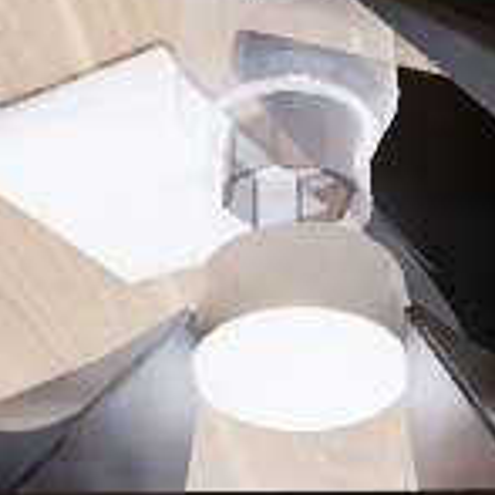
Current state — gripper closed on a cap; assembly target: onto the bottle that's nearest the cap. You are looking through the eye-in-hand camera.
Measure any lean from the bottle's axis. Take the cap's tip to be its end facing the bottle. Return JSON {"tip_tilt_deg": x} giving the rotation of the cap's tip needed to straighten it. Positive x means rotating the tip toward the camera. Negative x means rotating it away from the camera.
{"tip_tilt_deg": 11}
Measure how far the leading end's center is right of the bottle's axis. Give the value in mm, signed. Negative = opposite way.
2.2
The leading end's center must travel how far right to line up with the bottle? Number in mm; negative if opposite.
-2.2
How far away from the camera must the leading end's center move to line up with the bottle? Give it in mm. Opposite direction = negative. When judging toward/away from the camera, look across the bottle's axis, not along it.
2.9
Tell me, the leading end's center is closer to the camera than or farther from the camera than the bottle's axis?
closer
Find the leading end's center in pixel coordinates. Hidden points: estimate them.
[301, 290]
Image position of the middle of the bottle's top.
[288, 200]
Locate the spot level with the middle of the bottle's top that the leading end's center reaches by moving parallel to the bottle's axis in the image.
[299, 191]
